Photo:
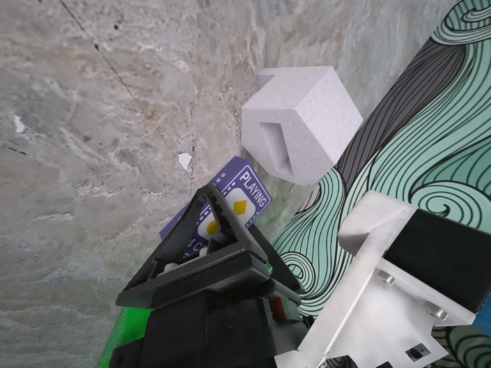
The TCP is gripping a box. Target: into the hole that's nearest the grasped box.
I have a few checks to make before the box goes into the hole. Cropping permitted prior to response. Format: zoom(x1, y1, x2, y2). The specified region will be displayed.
zoom(120, 40, 350, 270)
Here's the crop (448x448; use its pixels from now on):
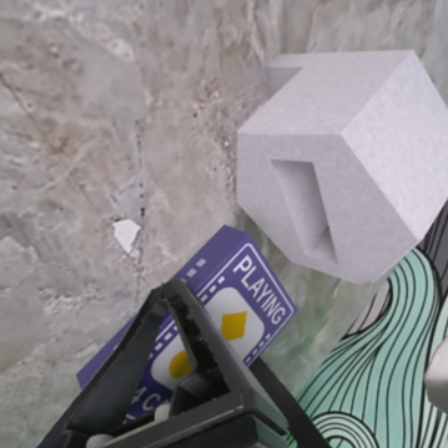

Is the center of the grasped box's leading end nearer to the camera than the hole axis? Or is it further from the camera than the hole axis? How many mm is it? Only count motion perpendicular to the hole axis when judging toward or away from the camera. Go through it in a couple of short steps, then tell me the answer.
Leading end at (264, 270), hole at (308, 217)
Gap along the axis ≈ 27.5 mm
Pushed straight in, it lands at (294, 233)
Its miss has a component of 20.5 px further from the camera
Scale that way ≈ 1.08 px/mm
Offset = 20.5 / 1.08 = 19.0 mm
Answer: 19.0 mm further

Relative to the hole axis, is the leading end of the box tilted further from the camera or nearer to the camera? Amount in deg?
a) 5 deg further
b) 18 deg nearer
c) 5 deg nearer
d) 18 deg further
c
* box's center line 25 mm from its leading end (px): (231, 306)
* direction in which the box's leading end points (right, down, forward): [0.66, -0.72, 0.22]
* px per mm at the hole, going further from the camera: 1.2
